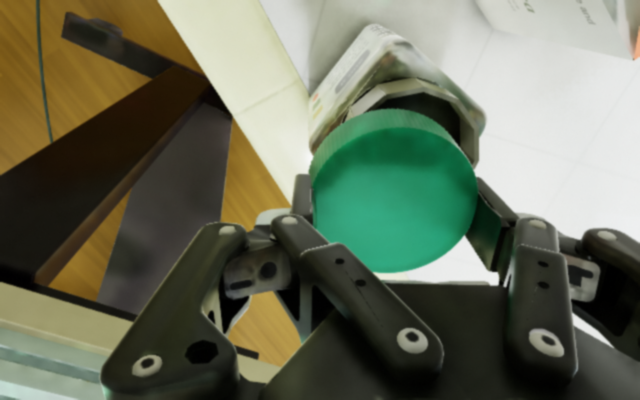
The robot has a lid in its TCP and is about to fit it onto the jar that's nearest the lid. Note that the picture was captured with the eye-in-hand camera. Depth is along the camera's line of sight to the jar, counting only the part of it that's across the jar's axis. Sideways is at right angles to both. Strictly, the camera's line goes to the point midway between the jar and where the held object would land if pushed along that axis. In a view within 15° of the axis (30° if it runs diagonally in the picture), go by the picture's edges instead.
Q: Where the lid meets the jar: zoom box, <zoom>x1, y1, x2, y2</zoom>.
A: <zoom>190, 0, 550, 360</zoom>
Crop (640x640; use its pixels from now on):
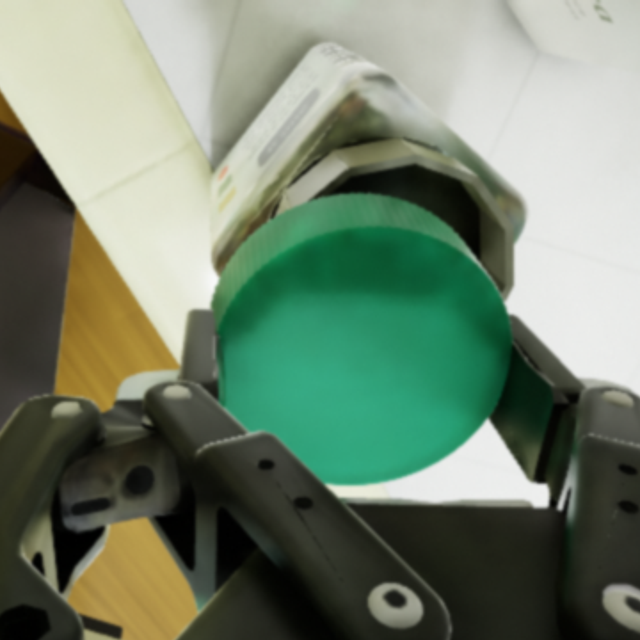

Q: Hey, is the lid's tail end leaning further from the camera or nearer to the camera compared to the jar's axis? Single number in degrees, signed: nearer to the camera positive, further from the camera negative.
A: -1.0
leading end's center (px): (345, 327)
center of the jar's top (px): (392, 281)

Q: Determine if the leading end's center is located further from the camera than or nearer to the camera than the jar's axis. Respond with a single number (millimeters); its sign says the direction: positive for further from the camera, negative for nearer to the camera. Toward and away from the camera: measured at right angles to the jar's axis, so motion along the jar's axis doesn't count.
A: 3.2
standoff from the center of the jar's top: 4.7 mm
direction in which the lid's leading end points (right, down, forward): [-0.03, -0.50, 0.87]
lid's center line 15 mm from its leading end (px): (356, 358)
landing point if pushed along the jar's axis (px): (342, 318)
